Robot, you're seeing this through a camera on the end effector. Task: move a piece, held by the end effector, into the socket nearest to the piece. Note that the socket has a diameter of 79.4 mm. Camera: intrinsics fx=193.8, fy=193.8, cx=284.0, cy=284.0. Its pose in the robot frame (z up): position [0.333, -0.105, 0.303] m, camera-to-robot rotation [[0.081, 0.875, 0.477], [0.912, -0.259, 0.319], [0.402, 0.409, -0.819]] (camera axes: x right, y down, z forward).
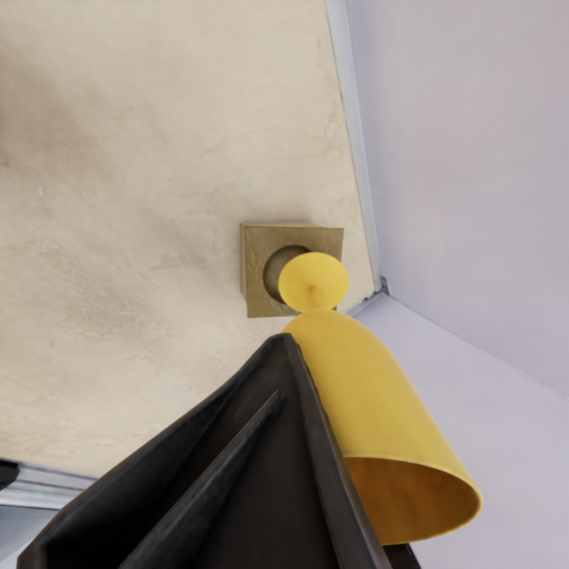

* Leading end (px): [312, 284]
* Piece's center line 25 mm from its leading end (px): [314, 296]
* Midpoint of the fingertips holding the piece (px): [330, 391]
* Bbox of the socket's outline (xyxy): [262, 244, 323, 305]
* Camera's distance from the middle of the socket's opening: 24.9 cm
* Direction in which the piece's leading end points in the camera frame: [0.06, -0.48, 0.88]
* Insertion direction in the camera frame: [-0.15, -0.25, 0.96]
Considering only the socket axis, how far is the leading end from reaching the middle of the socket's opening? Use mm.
Hard to tell at this size: about 33 to 59 mm. A closer look would help.
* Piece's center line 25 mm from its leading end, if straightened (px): [319, 291]
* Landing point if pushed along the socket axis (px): [304, 277]
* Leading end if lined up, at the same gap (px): [300, 283]
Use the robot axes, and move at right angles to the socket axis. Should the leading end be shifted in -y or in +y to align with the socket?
-y
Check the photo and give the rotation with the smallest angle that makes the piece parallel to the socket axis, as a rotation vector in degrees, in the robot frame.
[-13, -11, -6]
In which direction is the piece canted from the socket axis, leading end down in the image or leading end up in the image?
Up
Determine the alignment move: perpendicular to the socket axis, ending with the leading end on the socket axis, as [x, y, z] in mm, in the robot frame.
[-3.4, -12.8, -4.0]
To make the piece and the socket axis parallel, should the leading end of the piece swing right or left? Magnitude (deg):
12 deg left
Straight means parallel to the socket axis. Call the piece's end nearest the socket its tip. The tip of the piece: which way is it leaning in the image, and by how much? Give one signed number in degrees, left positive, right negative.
-12°
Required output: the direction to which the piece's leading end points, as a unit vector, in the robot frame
[0.01, 0.46, -0.89]
